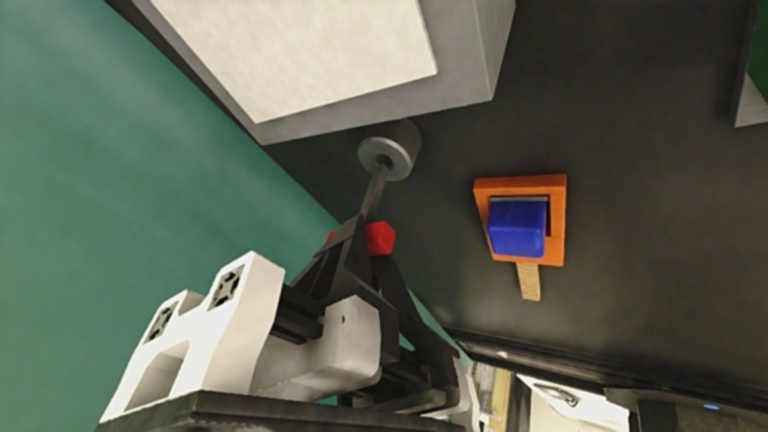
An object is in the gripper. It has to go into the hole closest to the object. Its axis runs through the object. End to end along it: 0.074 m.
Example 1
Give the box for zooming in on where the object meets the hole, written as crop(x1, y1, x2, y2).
crop(320, 110, 420, 210)
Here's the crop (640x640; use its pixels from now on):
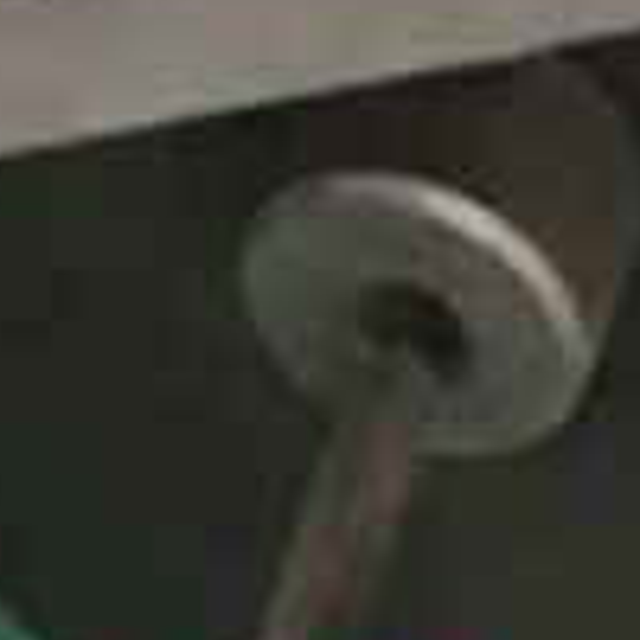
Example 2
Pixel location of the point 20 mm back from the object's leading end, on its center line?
[359, 494]
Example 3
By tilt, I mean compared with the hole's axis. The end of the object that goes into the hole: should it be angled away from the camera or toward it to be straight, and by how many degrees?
Toward the camera, 5°
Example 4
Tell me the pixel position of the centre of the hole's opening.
[403, 335]
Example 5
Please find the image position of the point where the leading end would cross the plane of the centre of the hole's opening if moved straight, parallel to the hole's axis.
[414, 343]
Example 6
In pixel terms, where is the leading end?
[400, 369]
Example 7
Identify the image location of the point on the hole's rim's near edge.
[424, 292]
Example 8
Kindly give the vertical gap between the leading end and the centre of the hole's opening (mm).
4.6
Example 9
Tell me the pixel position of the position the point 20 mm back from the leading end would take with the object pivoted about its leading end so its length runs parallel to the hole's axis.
[338, 494]
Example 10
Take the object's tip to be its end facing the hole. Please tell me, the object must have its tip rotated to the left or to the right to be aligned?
To the right.
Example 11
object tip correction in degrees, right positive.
6
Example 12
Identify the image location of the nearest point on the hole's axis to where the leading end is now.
[389, 362]
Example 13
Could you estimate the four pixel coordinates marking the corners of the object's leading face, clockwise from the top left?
[354, 355], [410, 336], [446, 384], [391, 402]
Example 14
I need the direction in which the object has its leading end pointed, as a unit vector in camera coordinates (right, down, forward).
[0.22, -0.79, 0.57]
